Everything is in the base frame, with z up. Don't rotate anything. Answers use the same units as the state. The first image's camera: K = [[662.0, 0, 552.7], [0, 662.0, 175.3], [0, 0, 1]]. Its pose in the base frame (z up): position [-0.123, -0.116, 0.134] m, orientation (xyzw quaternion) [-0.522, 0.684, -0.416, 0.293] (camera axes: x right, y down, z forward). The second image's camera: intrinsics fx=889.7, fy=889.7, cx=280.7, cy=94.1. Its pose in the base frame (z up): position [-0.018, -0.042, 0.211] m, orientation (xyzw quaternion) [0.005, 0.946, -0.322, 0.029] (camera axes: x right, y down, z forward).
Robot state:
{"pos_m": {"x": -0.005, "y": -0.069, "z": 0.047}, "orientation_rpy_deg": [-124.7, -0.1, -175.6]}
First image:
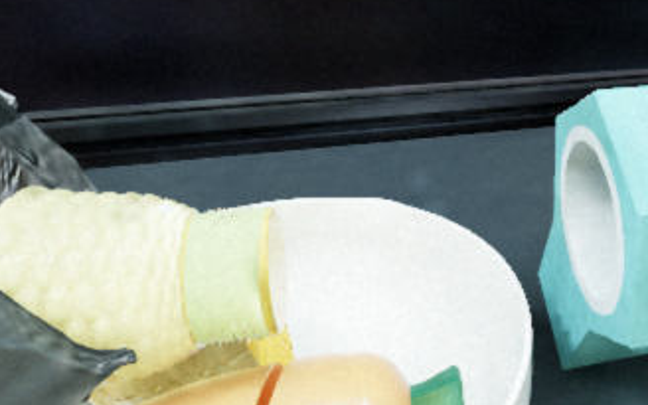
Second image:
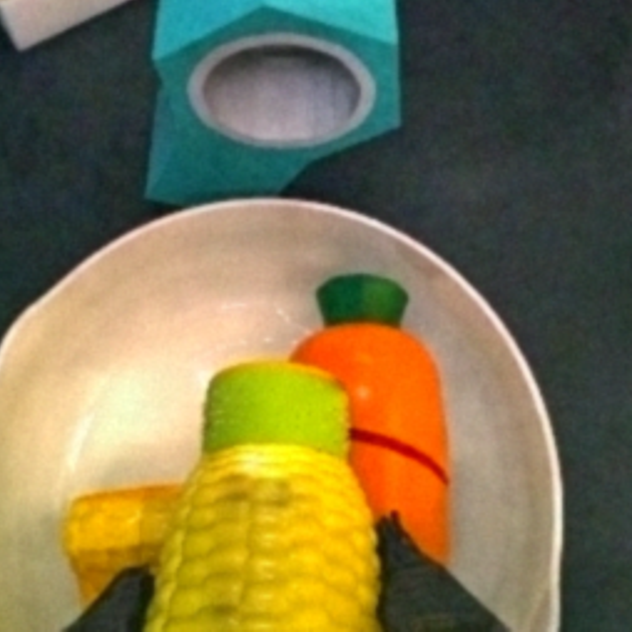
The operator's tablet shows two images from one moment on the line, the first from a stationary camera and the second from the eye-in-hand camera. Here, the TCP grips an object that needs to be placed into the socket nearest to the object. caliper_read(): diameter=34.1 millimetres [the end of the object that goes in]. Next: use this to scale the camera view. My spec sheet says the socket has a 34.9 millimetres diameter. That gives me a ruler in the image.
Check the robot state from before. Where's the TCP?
{"x": -0.005, "y": -0.069, "z": 0.047}
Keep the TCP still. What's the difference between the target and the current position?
{"x": 0.000, "y": 0.000, "z": 0.000}
